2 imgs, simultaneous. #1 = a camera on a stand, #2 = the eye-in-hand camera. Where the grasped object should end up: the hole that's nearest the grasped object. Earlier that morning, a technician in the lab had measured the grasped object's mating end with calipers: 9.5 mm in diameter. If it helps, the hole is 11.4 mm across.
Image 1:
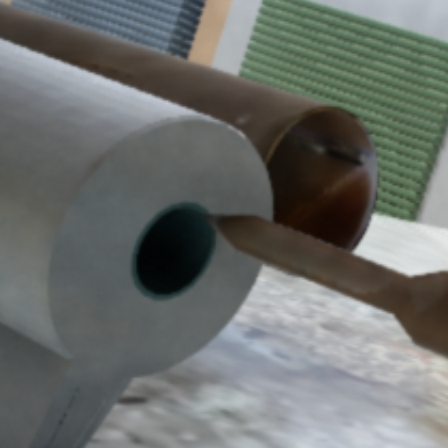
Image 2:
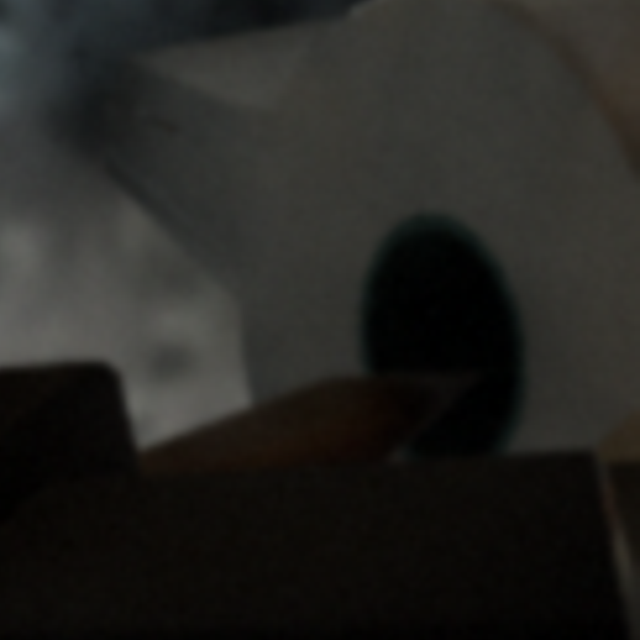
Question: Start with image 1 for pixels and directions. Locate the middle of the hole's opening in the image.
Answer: (175, 251)
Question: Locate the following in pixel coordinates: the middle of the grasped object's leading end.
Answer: (198, 214)
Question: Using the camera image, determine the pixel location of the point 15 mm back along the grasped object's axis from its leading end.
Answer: (305, 257)
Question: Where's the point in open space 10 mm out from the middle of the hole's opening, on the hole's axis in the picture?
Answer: (237, 279)
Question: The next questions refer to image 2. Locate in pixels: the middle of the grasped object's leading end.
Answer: (485, 373)
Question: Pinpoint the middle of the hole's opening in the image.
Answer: (440, 349)
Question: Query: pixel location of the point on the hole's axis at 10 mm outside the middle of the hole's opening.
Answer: (243, 387)
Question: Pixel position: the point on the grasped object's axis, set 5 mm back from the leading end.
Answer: (386, 412)
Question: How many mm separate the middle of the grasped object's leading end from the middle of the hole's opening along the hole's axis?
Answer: 1.3 mm
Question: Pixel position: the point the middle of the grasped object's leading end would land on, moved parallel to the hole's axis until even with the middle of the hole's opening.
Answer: (512, 368)
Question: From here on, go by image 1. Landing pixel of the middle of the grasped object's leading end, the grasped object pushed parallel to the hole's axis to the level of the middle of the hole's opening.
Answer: (190, 210)
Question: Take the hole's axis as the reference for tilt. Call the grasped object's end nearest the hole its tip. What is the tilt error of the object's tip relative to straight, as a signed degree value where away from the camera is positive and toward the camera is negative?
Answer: -10°
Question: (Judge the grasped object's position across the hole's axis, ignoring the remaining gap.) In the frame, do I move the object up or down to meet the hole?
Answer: down
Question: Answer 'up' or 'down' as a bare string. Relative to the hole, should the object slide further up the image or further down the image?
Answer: down
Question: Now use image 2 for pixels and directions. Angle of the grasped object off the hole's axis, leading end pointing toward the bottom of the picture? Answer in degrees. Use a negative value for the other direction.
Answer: -10
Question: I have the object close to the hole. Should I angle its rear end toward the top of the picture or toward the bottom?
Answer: Top
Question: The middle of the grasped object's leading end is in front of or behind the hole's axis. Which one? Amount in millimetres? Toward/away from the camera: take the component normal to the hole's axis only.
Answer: In front, 5.2 mm
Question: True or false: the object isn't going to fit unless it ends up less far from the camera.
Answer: False
